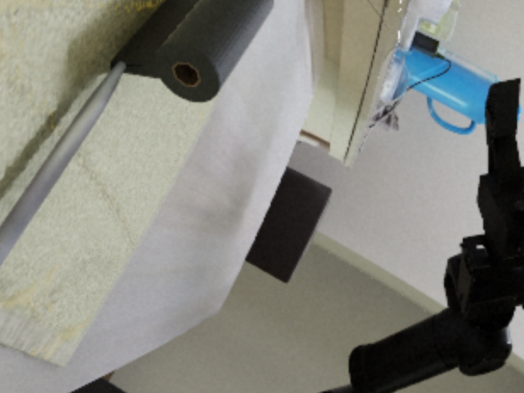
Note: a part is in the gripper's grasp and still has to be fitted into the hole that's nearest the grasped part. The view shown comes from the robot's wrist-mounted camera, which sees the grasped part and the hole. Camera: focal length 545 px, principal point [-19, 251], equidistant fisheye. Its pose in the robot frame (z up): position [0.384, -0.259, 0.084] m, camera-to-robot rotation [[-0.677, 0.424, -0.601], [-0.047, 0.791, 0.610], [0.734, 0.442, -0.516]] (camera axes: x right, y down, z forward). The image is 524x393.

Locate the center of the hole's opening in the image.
[186, 74]
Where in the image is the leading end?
[122, 64]
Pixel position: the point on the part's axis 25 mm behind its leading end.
[82, 122]
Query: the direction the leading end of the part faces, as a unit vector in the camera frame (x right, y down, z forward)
[0.56, -0.81, 0.17]
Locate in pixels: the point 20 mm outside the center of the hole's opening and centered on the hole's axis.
[154, 116]
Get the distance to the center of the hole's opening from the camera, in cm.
16.3 cm
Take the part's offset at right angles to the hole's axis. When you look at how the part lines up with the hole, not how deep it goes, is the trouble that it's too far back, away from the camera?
Yes
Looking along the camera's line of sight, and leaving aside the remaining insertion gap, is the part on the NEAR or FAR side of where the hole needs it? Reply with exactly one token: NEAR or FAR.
FAR
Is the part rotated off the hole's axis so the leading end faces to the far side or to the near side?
Near side
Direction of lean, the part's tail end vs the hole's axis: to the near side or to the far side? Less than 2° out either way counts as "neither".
Far side
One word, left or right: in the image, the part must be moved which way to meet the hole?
right
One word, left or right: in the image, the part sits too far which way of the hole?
left
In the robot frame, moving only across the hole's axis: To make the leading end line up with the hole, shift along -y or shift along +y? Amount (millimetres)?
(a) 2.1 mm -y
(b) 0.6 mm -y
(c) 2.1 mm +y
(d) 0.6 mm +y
a
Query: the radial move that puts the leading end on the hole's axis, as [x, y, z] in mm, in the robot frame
[1.1, -2.1, 20.3]
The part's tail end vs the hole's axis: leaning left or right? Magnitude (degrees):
Right, 5.2°
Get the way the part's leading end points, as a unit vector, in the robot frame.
[-0.83, -0.56, -0.03]
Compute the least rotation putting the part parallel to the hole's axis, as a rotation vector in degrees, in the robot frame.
[-1, 2, -7]
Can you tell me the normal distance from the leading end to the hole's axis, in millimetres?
20.5 mm
